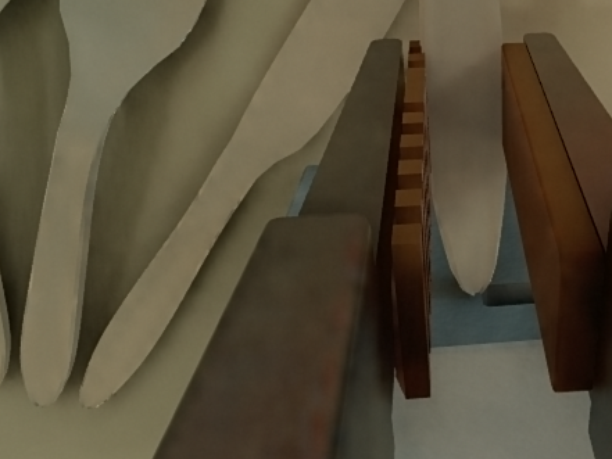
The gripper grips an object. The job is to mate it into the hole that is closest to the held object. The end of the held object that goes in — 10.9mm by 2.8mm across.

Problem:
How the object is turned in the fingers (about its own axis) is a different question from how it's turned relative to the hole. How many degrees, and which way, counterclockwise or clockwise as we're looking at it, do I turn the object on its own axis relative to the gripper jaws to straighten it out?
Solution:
19 degrees clockwise
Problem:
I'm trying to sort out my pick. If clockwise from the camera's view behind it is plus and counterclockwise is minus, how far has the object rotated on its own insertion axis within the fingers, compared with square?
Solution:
-19°
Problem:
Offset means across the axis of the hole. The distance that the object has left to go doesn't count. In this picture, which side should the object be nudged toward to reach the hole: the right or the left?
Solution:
It should be nudged toward the right.
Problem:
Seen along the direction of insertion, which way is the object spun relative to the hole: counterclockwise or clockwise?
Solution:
It's spun counterclockwise.
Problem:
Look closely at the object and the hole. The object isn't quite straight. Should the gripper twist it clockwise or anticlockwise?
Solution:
clockwise
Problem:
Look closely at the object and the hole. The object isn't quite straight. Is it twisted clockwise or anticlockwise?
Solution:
anticlockwise
